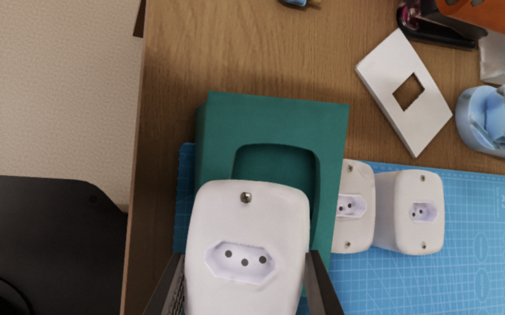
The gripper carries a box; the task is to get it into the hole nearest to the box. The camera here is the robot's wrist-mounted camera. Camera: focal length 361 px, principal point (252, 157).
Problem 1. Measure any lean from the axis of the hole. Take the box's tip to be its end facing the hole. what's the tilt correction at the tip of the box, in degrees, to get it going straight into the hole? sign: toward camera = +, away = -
+9.8°
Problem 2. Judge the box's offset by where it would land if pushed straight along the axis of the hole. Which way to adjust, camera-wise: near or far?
Near.
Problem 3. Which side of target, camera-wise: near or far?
Far.
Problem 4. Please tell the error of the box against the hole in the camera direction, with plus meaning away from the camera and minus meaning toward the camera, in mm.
+22.1 mm
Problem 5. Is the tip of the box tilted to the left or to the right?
The tip is tilted to the right.
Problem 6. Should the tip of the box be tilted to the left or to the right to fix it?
The tip should be tilted to the left.
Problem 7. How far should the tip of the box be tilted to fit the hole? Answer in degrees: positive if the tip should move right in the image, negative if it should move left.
-12.5°
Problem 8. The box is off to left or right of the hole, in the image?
Left
